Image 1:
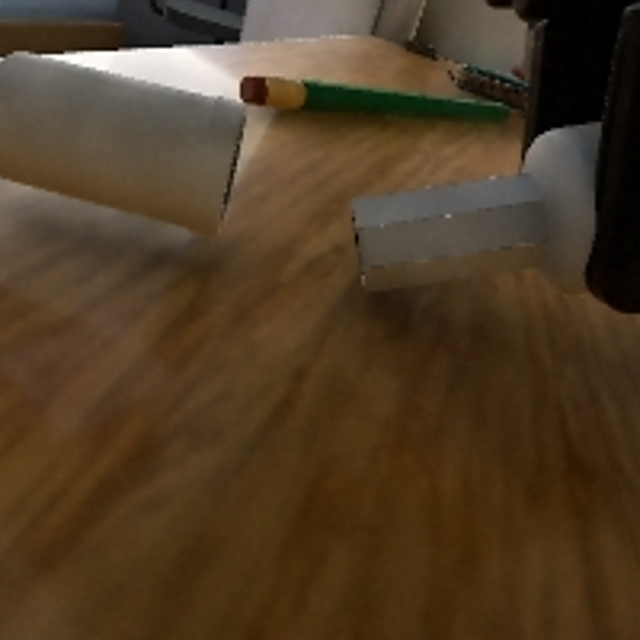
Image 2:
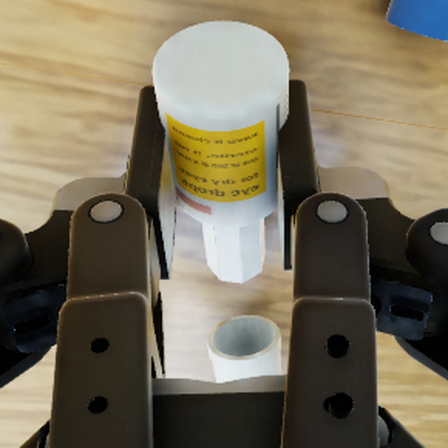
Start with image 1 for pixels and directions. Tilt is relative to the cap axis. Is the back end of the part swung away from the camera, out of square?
No
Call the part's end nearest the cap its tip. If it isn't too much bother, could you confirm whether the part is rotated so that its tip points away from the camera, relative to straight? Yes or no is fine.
Yes
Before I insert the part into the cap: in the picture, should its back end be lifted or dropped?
Dropped
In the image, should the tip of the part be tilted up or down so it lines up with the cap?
up
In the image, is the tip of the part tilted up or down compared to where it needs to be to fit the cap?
down
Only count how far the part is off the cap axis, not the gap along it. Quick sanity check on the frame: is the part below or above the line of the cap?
Below
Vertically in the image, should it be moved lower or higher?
Higher
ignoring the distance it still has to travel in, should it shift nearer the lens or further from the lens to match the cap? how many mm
nearer the lens, 1 mm
